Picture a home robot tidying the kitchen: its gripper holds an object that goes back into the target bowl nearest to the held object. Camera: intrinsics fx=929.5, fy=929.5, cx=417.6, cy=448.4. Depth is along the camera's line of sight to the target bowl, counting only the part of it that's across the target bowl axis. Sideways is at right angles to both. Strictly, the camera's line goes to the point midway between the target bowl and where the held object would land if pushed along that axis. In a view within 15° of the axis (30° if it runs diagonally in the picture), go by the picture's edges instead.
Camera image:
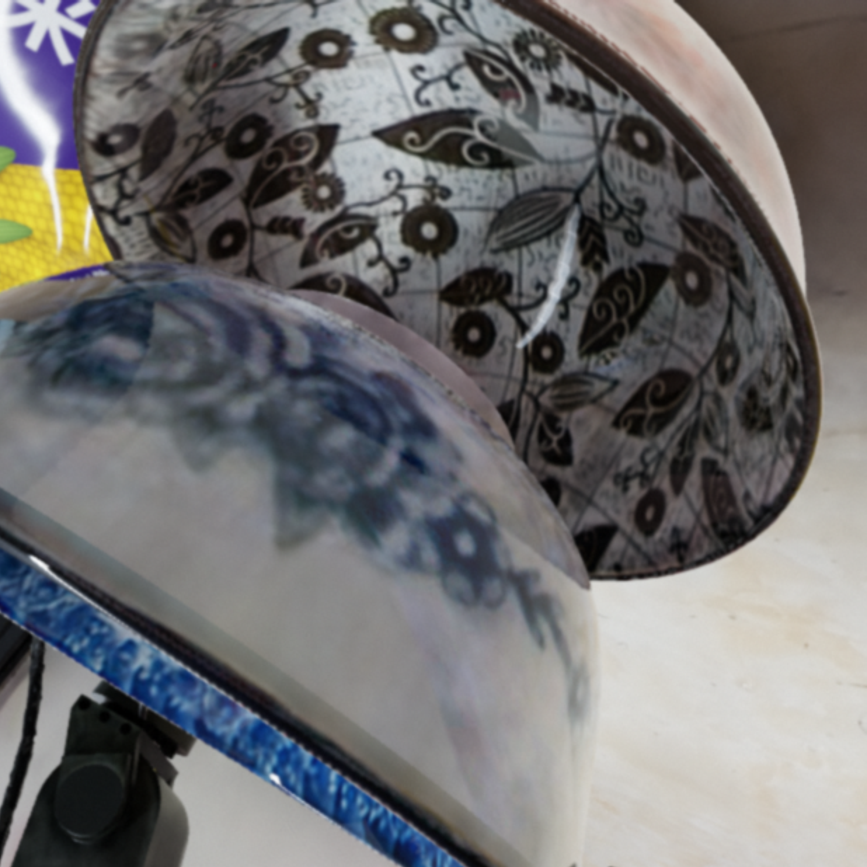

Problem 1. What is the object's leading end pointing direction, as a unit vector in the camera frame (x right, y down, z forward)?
[0.50, -0.77, 0.40]
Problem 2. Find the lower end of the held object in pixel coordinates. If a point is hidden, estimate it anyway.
(383, 397)
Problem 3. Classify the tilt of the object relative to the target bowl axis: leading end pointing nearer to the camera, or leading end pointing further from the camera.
nearer
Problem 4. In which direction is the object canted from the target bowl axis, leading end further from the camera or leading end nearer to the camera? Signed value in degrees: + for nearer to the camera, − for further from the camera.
6
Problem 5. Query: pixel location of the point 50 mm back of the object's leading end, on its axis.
(193, 670)
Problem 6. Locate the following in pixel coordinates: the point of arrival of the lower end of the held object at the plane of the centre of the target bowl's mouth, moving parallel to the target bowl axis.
(396, 379)
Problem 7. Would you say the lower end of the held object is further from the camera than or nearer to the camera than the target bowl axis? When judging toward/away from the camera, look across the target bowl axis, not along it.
further
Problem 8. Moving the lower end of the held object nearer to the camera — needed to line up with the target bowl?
yes
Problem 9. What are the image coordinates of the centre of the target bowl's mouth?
(406, 338)
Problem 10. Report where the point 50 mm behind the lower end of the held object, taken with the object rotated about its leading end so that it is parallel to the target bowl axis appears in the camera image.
(197, 666)
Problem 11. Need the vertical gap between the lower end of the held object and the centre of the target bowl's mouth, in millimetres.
4 mm
